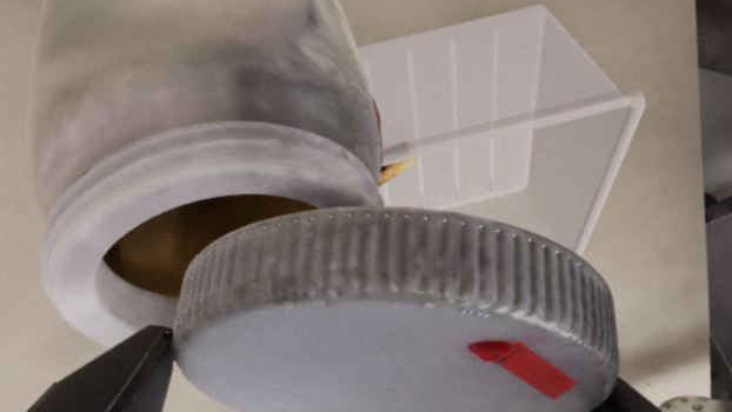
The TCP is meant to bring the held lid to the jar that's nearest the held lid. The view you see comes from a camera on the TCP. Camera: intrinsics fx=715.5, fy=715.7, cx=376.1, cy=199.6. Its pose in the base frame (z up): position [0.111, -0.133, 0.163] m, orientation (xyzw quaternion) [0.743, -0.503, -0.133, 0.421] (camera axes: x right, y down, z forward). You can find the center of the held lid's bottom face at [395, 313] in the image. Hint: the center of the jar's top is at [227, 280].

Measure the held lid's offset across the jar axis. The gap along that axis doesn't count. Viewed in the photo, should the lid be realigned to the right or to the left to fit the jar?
Left

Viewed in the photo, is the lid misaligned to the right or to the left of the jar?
Right

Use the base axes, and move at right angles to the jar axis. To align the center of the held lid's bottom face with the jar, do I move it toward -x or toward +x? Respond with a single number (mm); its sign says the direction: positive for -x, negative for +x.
+13.1

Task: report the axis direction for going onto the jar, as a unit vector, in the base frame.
[0.00, 0.00, -1.00]

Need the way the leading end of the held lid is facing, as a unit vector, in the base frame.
[0.24, -0.20, -0.95]

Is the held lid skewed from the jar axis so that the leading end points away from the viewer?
no

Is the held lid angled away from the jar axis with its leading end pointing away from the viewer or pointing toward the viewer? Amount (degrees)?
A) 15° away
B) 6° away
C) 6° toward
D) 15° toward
C

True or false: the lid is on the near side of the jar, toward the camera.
True

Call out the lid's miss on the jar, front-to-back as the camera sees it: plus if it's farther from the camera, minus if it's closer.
-3.7 mm

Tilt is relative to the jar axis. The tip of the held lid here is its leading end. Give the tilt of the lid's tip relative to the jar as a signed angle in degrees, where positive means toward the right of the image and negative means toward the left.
+17°
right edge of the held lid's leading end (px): [605, 325]
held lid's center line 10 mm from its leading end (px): [391, 395]
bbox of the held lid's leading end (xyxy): [183, 203, 613, 380]
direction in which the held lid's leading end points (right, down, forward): [0.06, -0.85, 0.53]
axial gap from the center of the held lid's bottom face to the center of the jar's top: 12.2 mm
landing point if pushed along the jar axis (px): [372, 234]
